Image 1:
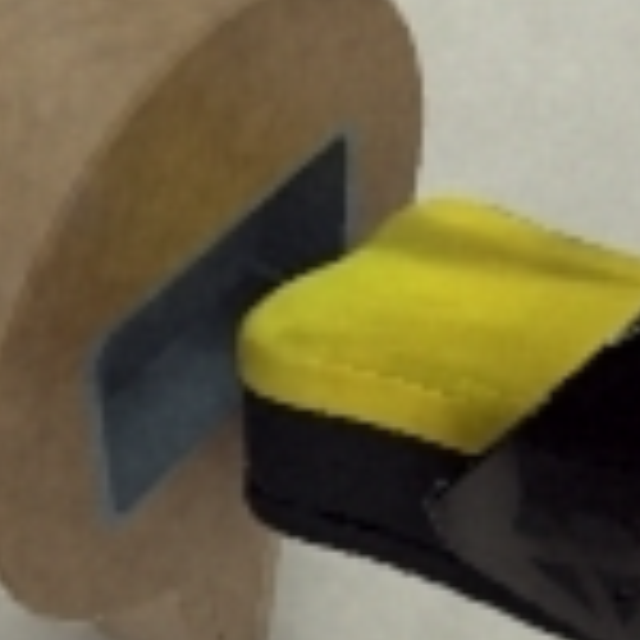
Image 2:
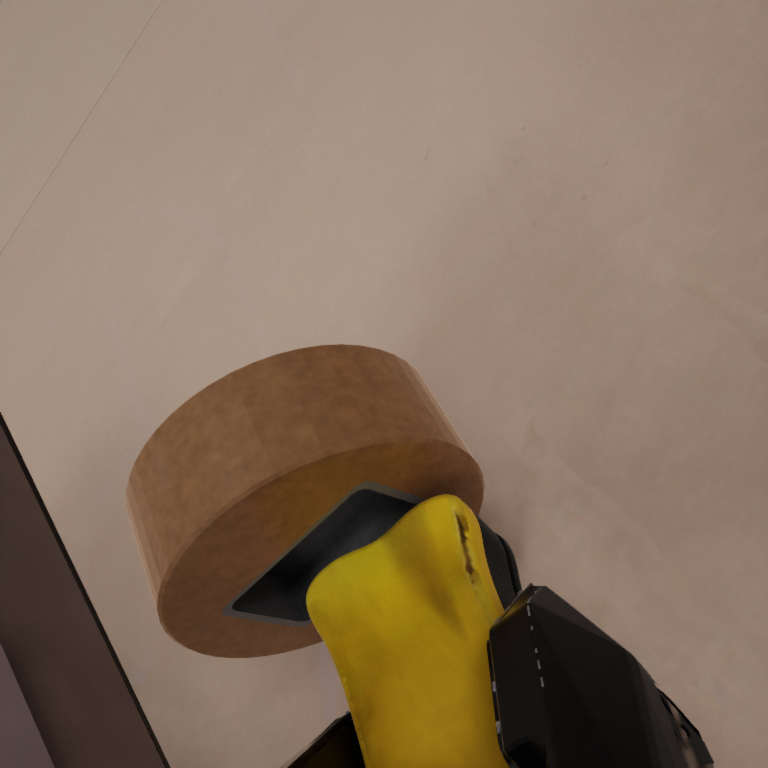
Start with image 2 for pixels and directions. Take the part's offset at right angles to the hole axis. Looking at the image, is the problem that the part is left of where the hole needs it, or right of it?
It's right of it.
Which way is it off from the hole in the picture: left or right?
Right
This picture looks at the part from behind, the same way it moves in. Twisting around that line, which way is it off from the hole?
Clockwise.
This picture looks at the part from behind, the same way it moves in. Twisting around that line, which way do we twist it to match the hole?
Counterclockwise.
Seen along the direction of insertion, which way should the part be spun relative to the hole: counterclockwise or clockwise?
It should be spun counterclockwise.
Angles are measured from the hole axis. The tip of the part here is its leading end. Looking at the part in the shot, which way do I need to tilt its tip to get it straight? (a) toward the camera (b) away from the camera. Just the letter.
a
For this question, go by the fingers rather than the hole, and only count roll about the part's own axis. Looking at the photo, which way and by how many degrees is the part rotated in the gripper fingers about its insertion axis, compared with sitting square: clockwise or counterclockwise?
clockwise, 3°
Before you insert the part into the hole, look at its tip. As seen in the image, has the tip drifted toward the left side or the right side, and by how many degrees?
The right side, 5 degrees
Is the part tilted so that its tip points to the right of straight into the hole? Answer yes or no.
yes
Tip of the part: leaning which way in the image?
Right
